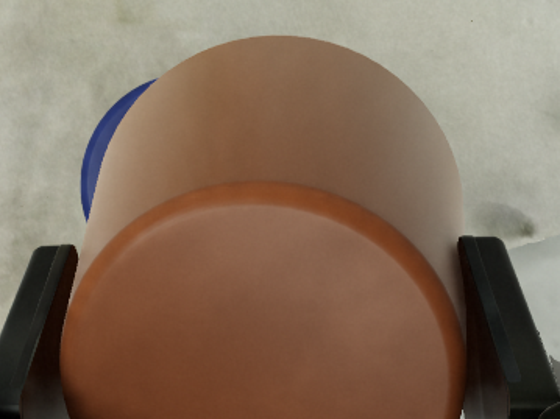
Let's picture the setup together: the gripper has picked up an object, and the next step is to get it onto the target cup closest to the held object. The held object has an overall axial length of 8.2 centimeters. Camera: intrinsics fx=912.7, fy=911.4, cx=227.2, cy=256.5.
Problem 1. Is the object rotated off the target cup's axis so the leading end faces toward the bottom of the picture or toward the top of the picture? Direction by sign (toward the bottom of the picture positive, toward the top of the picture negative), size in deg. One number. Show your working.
Leading end at [276, 219]
50 mm back along its center line: [268, 300]
If it were straight, that would be at [269, 211]
The difference has a component of 89.1 px toward the bottom of the picture
At about 6.18 px/mm, that's 89.1 / 6.18 = 14.4 mm
Its back end leans asin(14.4 / 50) = 17° that way, so its leading end points toward the top of the picture
Answer: -17
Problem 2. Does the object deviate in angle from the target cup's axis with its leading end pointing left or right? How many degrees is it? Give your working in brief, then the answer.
Leading end at [276, 219]
50 mm back along its center line: [268, 300]
If it were straight, that would be at [269, 211]
The difference has a component of 1.4 px left
At about 6.19 px/mm, that's 1.4 / 6.19 = 0.2 mm
Its back end leans asin(0.2 / 50) = 0° that way
Answer: 0°
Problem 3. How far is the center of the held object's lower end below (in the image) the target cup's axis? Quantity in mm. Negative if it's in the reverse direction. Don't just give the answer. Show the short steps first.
Leading end at [276, 219], target cup at [189, 183]
Gap along the axis ≈ 18.3 mm
Pushed straight on, it lands at [278, 222]
Its miss has a component of 38.8 px toward the bottom of the picture
Scale that way ≈ 4.24 px/mm
Offset = 38.8 / 4.24 = 9.2 mm
Answer: +9.2
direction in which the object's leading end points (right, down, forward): [0.08, -0.30, 0.95]
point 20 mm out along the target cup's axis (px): [177, 177]
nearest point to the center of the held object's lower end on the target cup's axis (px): [179, 177]
